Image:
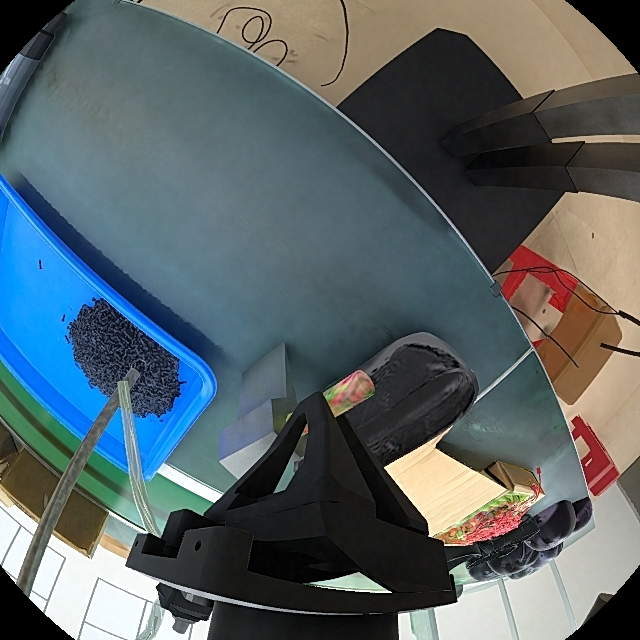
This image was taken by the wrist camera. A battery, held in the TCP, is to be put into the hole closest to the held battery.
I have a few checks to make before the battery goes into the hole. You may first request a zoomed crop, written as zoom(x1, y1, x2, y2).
zoom(260, 330, 400, 470)
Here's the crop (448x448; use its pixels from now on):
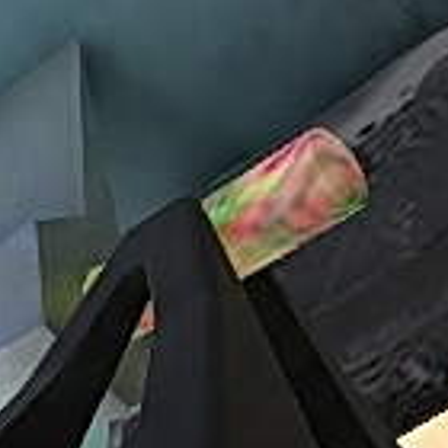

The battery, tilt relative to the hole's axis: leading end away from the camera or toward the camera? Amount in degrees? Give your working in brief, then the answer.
Leading end at (109, 307)
50 mm back along its center line: (344, 163)
If it were straight, that would be at (350, 159)
The difference has a component of 6.5 px toward the camera
At about 1.8 px/mm, that's 6.5 / 1.8 = 3.6 mm
Its back end leans asin(3.6 / 50) = 4° that way, so its leading end points away from the camera
Answer: away, 4°

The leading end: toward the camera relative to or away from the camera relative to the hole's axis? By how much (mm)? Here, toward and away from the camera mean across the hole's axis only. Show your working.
Leading end at (109, 307), hole at (114, 305)
Gap along the axis ≈ 1.6 mm
Pushed straight in, it lands at (102, 311)
Its miss has a component of 13.6 px toward the camera
Scale that way ≈ 3.12 px/mm
Offset = 13.6 / 3.12 = 4.4 mm
Answer: toward, 4.4 mm
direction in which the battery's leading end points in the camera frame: [-0.73, 0.59, 0.35]
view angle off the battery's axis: 53°
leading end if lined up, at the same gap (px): (121, 301)
